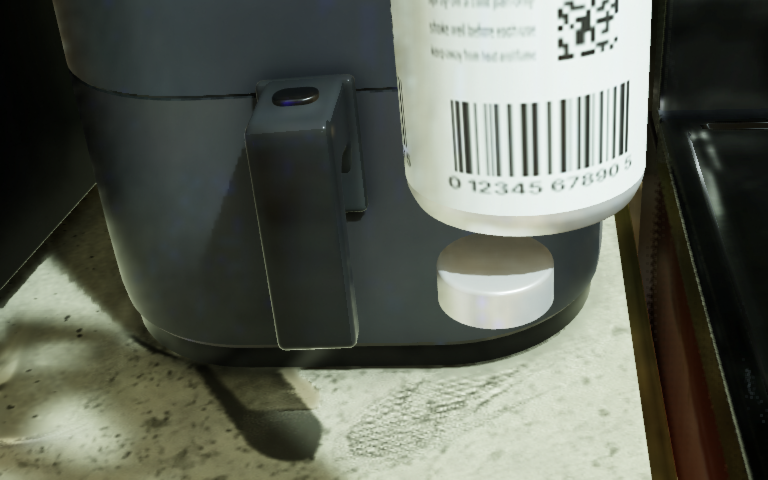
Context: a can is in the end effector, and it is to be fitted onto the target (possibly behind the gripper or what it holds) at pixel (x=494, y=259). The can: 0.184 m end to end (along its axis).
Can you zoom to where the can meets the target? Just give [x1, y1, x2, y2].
[320, 10, 730, 420]
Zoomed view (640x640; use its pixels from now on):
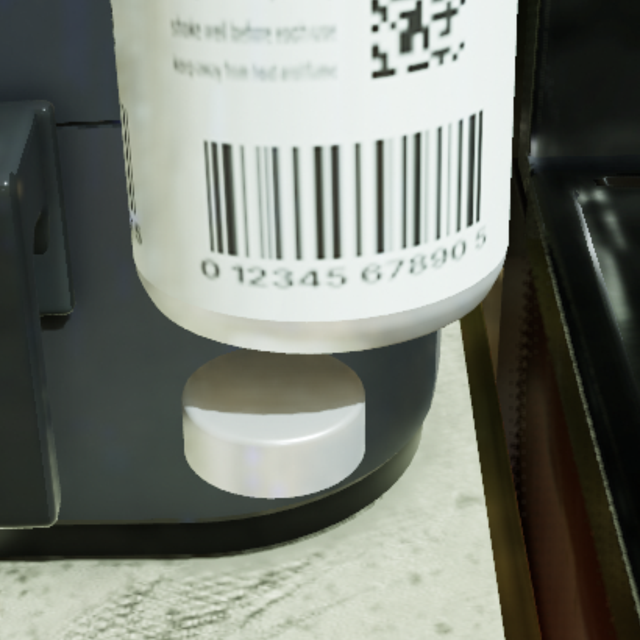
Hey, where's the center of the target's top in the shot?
(272,389)
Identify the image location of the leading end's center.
(318,275)
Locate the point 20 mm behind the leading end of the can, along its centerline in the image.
(314,144)
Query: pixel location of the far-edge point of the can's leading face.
(315,207)
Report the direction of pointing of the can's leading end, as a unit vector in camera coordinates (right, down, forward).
[0.09, 0.88, 0.47]
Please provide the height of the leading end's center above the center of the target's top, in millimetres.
11.2 mm
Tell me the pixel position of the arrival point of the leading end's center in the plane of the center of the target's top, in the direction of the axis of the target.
(318,341)
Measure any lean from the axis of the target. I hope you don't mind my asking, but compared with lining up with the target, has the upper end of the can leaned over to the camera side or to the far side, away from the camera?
Far side
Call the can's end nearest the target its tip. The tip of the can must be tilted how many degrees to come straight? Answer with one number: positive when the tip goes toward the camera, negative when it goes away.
-3°
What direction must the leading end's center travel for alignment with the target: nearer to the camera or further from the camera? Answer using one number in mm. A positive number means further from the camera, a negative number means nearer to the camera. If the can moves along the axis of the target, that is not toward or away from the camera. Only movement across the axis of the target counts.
-13.2
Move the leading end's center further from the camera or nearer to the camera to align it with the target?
Nearer
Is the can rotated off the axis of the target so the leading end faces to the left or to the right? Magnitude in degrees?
Right, 1°
